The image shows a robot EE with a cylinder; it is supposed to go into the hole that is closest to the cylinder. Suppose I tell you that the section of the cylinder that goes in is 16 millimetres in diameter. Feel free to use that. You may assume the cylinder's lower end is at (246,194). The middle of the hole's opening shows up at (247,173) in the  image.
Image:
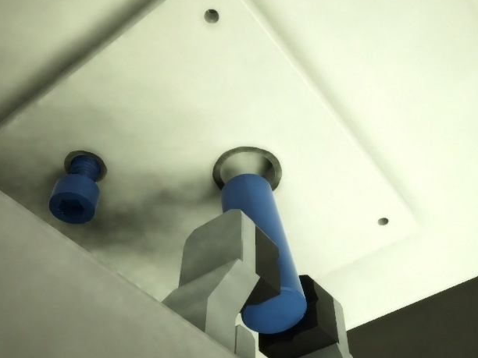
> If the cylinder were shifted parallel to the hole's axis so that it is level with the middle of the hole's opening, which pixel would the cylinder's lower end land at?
(246,182)

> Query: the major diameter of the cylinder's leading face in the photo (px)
52

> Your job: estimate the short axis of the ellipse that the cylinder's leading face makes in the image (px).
42

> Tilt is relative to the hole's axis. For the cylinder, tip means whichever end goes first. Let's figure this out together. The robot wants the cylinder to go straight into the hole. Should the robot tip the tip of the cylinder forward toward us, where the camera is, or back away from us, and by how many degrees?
Forward toward us, 6 degrees.

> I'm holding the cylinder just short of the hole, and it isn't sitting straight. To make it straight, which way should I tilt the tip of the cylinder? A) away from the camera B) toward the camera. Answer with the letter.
B

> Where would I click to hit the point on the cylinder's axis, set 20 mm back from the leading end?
(256,235)

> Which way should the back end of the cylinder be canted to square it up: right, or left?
It should be canted left.

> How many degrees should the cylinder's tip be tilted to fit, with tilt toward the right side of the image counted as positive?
9°

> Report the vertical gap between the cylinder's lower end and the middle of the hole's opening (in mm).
5.7

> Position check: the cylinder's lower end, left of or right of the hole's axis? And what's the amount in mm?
0.4 mm left

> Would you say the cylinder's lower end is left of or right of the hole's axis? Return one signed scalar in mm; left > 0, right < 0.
0.4

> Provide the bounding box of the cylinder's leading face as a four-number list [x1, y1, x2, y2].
[220, 172, 271, 215]

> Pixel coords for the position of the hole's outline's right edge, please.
(275,174)

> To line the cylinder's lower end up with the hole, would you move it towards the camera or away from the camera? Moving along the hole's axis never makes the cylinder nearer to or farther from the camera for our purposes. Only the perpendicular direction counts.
Towards

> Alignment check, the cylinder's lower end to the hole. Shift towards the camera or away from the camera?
Towards

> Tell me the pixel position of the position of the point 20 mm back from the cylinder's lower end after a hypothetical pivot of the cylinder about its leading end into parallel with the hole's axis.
(245,241)

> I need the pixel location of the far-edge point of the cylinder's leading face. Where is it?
(246,215)

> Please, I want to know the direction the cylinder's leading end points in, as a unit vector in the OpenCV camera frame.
[-0.18, -0.58, 0.79]
